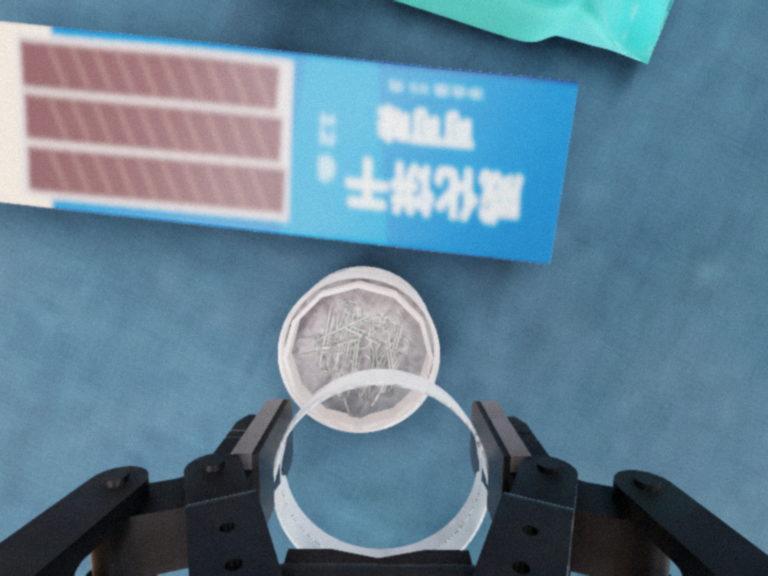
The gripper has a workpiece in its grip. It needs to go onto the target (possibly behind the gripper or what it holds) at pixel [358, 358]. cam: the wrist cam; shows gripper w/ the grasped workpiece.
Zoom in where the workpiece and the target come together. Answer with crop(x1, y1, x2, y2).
crop(80, 146, 510, 576)
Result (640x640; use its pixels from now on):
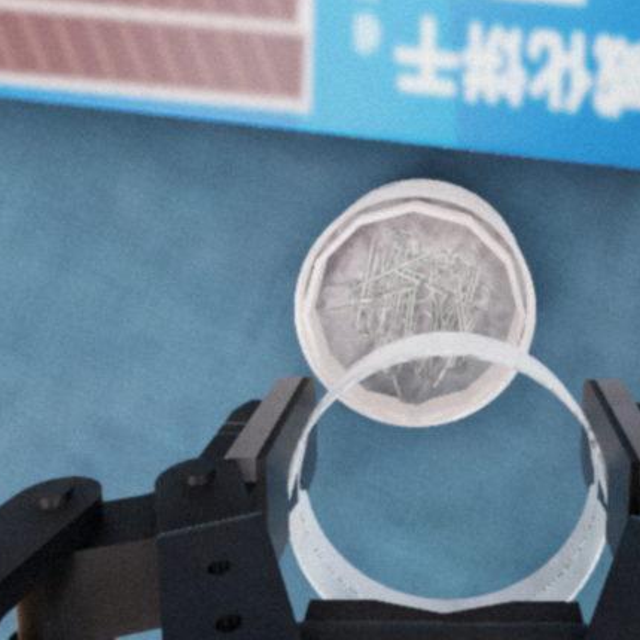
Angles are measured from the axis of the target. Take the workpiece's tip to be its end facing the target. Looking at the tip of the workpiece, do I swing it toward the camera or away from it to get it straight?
Away
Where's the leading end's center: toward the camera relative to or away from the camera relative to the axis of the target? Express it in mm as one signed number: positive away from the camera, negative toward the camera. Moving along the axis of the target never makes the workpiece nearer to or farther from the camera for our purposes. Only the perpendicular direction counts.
24
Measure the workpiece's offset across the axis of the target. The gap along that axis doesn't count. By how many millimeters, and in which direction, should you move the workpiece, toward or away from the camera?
24 mm toward the camera
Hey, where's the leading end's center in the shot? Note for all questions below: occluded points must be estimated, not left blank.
(448, 469)
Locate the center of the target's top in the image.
(414, 316)
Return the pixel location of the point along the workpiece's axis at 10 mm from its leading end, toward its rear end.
(447, 497)
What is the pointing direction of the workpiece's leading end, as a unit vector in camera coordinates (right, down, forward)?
[0.00, -0.16, 0.99]
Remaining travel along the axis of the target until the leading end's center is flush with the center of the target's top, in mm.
24 mm
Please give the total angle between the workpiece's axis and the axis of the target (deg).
2
